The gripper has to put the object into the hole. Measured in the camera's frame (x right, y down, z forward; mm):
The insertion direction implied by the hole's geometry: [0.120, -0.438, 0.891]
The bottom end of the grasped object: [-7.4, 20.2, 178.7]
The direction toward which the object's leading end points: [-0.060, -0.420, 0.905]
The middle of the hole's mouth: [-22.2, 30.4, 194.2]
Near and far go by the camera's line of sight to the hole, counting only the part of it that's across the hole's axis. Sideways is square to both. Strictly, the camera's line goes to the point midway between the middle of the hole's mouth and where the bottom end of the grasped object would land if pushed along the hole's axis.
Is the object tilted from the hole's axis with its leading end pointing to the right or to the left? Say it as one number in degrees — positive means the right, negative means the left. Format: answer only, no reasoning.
-9.5
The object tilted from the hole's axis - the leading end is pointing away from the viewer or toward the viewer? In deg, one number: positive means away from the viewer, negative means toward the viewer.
+4.4
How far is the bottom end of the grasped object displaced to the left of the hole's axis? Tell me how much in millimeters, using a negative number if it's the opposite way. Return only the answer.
-10
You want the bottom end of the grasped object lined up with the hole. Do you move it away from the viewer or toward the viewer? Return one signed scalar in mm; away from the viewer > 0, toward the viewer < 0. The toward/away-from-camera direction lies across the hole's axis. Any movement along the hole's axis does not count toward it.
+20
